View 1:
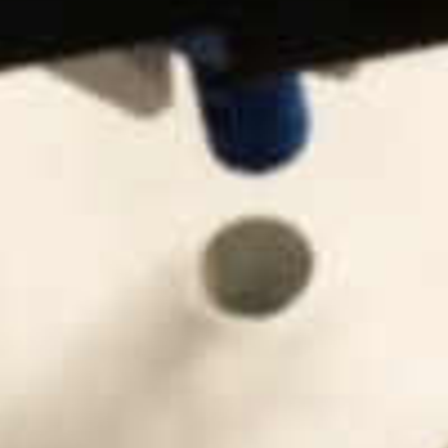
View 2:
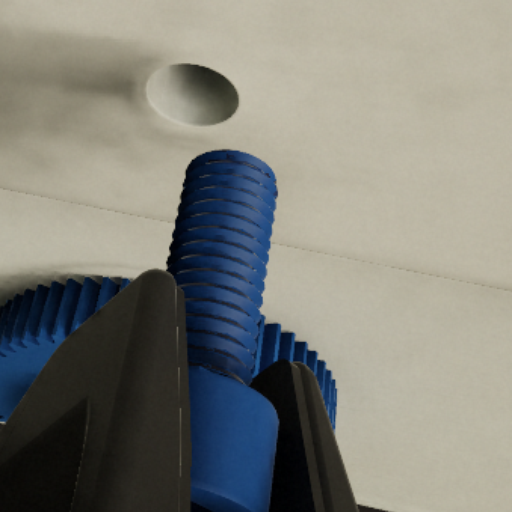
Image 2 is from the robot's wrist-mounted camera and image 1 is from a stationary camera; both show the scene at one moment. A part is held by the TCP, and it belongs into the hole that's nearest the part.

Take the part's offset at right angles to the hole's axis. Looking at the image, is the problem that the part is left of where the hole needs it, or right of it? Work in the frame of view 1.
It's right of it.
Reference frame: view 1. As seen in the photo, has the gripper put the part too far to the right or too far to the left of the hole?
It has put it too far to the right.
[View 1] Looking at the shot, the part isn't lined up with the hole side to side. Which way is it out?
Right
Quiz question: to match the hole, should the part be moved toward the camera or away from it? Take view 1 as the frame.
Toward it
